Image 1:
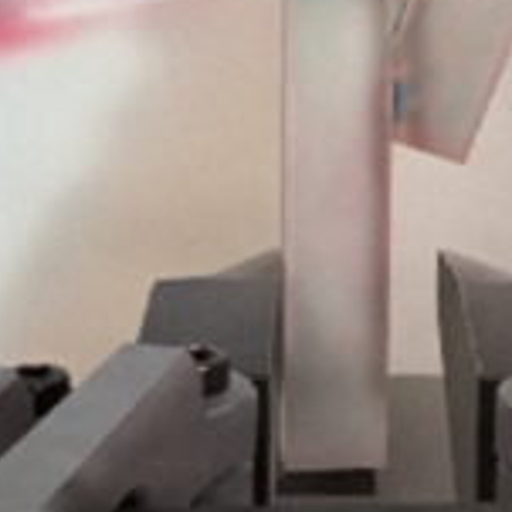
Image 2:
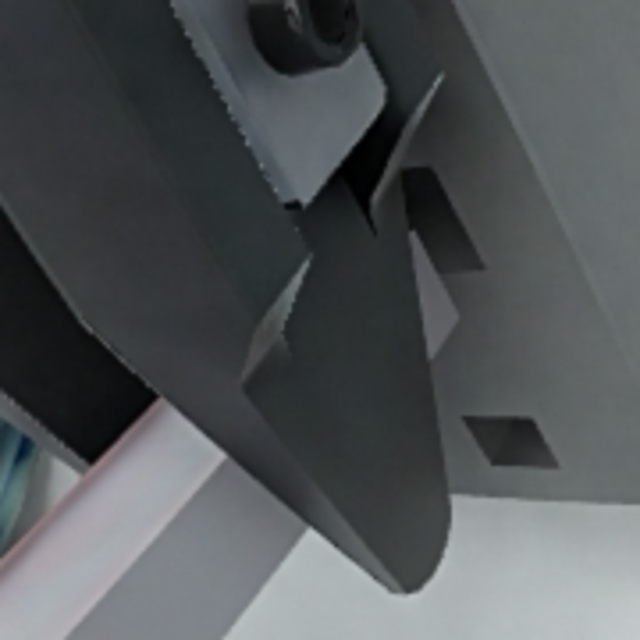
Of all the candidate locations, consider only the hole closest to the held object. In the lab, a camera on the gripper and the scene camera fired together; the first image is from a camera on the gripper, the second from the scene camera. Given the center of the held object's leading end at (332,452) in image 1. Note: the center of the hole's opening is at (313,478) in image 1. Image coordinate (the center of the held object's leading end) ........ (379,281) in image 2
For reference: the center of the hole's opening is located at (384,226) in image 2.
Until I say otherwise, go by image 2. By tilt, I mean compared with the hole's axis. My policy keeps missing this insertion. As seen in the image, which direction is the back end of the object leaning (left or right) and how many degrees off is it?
Left, 5 degrees
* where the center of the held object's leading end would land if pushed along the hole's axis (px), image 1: (332,463)
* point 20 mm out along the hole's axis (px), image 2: (248,430)
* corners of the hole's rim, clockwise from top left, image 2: (285,181), (431,165), (487,270), (343,277)
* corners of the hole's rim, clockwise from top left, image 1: (253,460), (373,461), (377,496), (251,496)

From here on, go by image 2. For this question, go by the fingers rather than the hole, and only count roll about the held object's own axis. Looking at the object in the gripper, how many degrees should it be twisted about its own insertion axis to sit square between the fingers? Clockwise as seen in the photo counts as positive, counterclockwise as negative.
5°

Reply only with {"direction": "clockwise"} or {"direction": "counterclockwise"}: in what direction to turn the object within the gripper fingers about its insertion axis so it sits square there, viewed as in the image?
{"direction": "clockwise"}
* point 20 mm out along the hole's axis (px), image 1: (315,299)
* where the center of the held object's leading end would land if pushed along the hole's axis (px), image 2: (386,270)

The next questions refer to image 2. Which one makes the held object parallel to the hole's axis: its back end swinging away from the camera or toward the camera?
away

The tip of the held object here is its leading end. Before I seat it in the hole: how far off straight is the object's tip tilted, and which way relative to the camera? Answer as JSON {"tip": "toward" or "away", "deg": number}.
{"tip": "away", "deg": 6}

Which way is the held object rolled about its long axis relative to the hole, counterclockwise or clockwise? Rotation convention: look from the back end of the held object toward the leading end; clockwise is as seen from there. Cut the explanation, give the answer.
counterclockwise

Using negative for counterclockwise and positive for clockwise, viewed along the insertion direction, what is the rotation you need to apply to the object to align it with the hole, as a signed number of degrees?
+4°

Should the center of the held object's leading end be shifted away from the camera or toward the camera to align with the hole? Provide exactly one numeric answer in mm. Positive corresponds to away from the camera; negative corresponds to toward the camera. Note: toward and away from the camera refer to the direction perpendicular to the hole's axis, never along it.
-4

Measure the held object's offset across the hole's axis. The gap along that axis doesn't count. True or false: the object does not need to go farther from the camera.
True
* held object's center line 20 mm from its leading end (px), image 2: (236,459)
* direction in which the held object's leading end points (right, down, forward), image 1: [0.01, 0.97, 0.25]
